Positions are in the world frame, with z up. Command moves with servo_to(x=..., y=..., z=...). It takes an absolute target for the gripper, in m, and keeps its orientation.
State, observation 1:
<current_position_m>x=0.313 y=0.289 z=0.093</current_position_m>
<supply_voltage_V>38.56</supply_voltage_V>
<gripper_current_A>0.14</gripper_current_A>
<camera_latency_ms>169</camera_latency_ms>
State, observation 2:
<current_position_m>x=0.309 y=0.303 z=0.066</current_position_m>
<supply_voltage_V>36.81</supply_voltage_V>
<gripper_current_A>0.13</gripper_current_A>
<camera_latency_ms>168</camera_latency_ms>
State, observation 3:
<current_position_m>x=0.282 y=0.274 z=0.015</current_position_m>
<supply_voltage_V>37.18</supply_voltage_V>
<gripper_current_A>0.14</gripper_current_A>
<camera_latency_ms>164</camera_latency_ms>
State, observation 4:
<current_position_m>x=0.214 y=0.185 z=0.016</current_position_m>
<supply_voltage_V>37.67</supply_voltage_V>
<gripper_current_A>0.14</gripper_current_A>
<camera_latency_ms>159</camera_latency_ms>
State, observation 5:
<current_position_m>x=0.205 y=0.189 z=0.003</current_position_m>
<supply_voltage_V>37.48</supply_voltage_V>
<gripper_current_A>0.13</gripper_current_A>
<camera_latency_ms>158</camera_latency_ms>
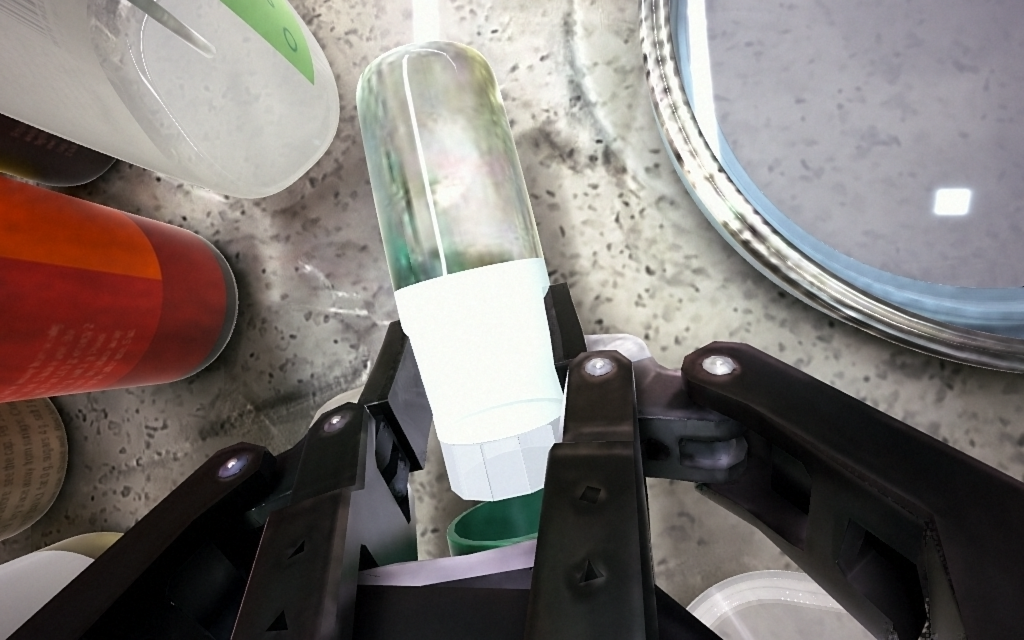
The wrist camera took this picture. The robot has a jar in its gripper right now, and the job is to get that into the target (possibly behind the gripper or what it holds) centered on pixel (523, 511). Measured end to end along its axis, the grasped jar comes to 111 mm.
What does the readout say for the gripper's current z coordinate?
0.003 m
